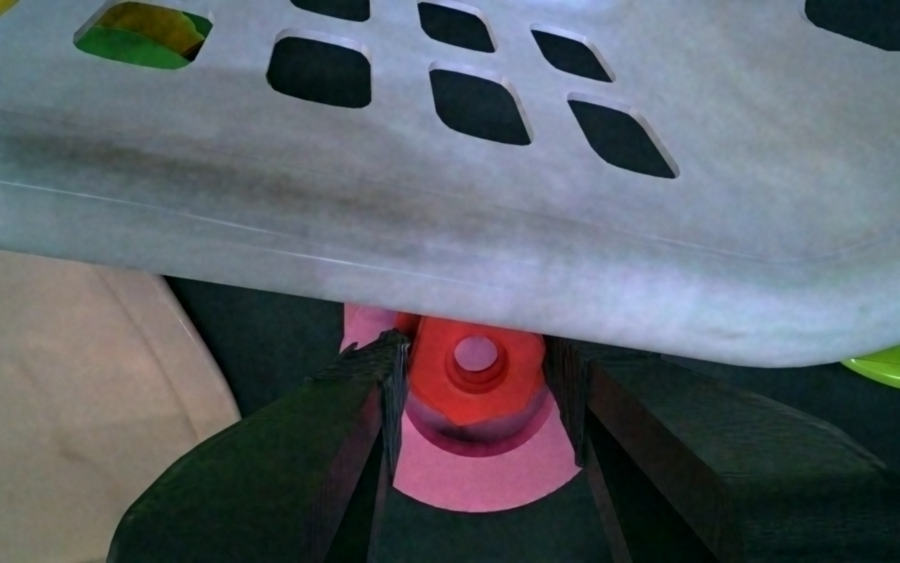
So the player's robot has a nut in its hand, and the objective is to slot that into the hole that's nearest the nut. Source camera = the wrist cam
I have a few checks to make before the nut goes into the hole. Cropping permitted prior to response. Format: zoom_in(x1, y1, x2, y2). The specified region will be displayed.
zoom_in(180, 30, 630, 480)
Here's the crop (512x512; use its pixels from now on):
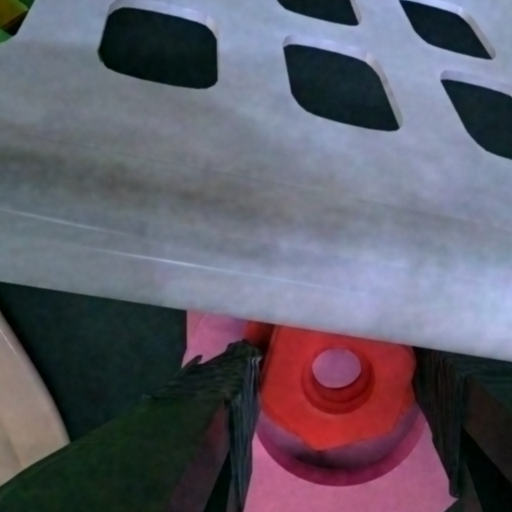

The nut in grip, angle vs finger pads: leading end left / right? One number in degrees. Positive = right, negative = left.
0

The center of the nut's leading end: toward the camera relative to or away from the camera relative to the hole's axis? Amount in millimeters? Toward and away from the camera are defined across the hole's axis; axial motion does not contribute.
toward, 13.3 mm

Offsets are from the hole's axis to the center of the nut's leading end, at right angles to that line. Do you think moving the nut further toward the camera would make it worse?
Yes

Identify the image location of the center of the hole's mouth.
(339,404)

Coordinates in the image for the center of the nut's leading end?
(334,354)

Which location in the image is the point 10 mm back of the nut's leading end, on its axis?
(337,374)

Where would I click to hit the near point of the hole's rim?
(329,319)

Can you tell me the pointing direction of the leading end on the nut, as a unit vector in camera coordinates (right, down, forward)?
[-0.01, -0.26, 0.97]

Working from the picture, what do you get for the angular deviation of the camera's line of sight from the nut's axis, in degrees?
20°

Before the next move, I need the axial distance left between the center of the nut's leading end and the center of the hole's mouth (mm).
8.2 mm

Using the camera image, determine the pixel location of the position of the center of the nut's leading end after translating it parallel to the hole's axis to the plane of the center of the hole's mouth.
(333,341)
